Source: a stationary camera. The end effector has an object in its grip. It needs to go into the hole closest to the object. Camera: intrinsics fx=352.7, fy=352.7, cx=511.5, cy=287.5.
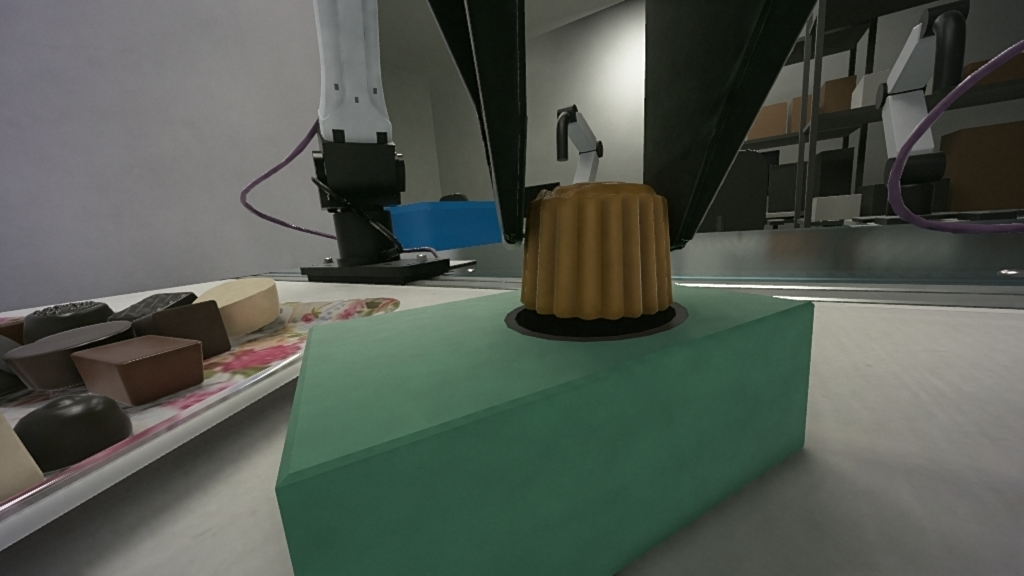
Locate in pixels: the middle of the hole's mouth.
[592, 311]
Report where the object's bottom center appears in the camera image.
[594, 300]
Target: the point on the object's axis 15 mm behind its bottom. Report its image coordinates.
[595, 223]
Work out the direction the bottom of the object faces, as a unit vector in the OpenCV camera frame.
[0.03, 0.98, 0.18]
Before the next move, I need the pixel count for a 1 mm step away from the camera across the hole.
1.3
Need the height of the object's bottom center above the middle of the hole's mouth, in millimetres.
1.7
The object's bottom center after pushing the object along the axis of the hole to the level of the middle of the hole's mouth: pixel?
[594, 308]
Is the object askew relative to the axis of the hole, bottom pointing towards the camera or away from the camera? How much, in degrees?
1 degree towards
